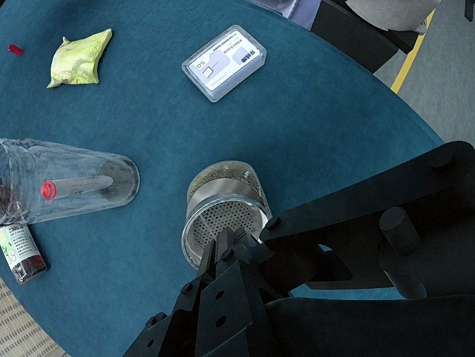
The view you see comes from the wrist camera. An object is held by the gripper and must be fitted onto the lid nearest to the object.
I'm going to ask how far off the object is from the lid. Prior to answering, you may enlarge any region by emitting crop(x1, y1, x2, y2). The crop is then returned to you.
crop(160, 110, 350, 300)
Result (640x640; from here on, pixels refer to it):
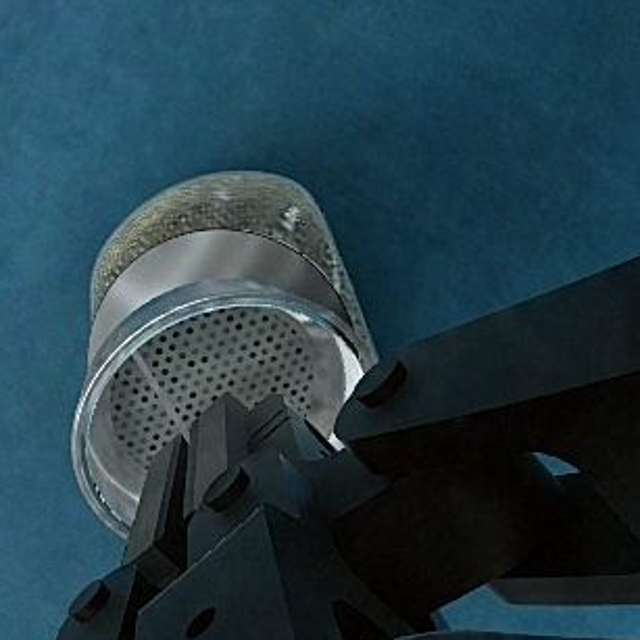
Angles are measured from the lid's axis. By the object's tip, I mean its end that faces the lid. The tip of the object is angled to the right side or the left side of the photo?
It is angled to the left side.
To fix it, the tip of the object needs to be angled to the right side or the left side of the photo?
It needs to be angled to the right side.
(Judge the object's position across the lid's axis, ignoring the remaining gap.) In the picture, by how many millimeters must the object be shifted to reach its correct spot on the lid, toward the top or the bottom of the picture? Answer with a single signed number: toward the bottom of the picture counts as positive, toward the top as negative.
+2.3 mm
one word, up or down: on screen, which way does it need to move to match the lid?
down
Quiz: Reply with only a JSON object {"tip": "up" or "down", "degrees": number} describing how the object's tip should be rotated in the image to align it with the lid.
{"tip": "down", "degrees": 18.4}
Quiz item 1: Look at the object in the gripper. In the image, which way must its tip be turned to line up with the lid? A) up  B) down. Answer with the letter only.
B
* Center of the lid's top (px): (220, 366)
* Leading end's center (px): (214, 397)
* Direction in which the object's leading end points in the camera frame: [-0.28, -0.31, 0.91]
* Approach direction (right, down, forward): [0.06, 0.00, 1.00]
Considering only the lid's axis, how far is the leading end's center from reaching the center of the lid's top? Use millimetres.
Can't tell exactly from nearly end-on: roughly 30 to 49 mm. A look from the side would help.
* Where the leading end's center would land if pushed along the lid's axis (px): (237, 356)
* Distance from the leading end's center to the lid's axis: 4.7 mm
